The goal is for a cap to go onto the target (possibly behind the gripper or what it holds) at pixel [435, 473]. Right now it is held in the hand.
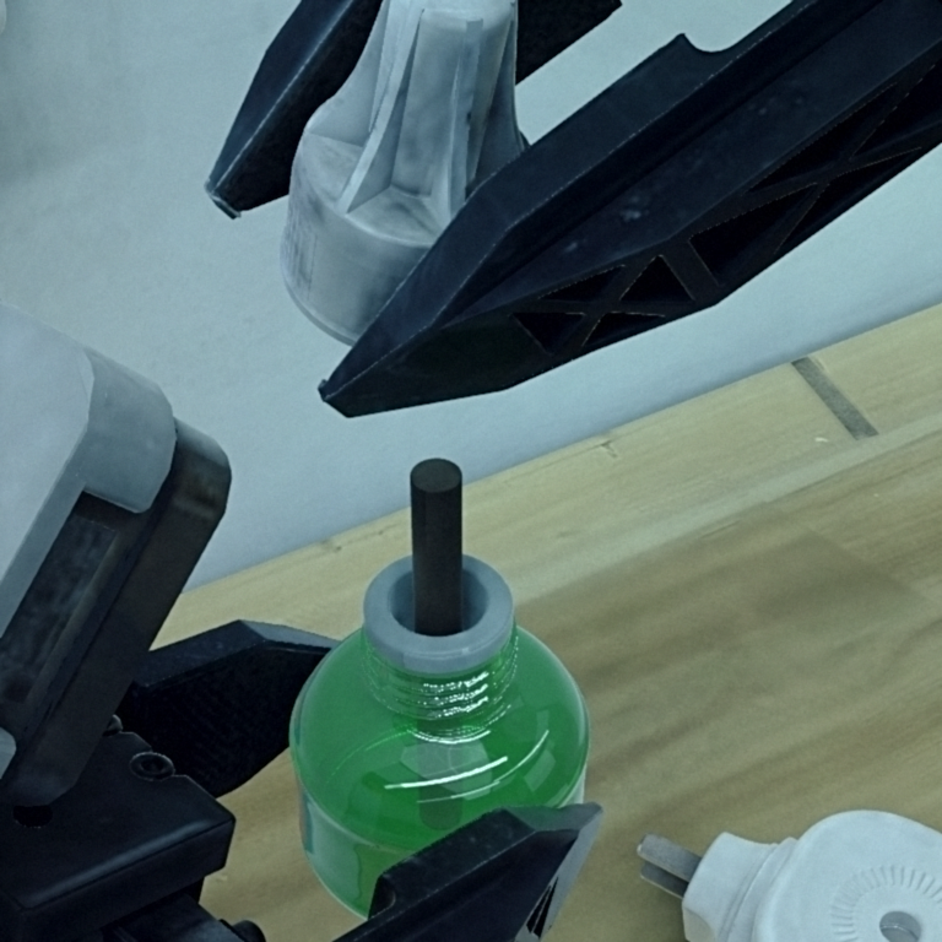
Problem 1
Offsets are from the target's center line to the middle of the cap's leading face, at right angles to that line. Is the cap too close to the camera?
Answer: Yes.

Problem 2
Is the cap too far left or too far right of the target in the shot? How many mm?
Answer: Left, 3.6 mm

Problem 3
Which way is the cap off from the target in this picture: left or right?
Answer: left

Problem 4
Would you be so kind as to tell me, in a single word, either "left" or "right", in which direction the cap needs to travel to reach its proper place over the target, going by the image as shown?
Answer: right

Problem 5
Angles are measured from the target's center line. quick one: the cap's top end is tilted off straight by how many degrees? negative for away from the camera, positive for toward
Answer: +13°

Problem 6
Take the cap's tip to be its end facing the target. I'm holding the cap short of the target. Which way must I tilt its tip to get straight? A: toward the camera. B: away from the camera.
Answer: A

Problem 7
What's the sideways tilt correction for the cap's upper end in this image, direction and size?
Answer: Left, 10°
